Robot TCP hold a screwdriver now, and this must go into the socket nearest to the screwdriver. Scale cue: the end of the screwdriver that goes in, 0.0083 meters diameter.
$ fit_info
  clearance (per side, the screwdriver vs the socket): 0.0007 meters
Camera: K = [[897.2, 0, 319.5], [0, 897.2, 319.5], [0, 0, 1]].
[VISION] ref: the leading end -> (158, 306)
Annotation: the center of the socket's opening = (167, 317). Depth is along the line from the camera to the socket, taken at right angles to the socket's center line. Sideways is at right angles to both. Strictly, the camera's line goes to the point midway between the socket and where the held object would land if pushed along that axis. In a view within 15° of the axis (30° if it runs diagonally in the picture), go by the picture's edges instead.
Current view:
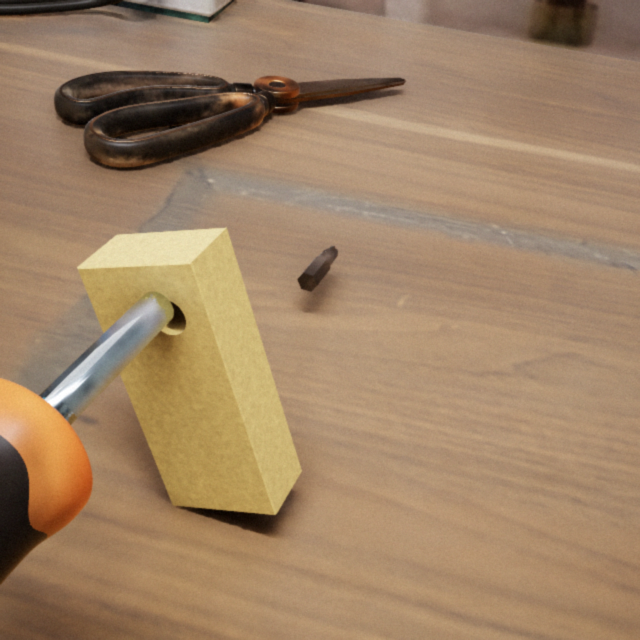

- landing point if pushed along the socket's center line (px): (162, 302)
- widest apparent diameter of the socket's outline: 43 px
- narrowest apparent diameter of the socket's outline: 30 px
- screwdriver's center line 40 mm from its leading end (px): (52, 413)
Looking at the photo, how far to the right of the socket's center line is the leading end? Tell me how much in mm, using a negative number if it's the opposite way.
-3.1
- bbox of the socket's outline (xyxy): [148, 298, 185, 335]
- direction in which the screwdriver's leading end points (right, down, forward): [0.37, -0.52, 0.77]
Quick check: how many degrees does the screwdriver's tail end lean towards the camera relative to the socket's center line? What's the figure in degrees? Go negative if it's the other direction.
-1
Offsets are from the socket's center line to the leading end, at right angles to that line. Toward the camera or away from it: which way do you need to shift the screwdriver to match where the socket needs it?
Away
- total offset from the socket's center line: 4.0 mm
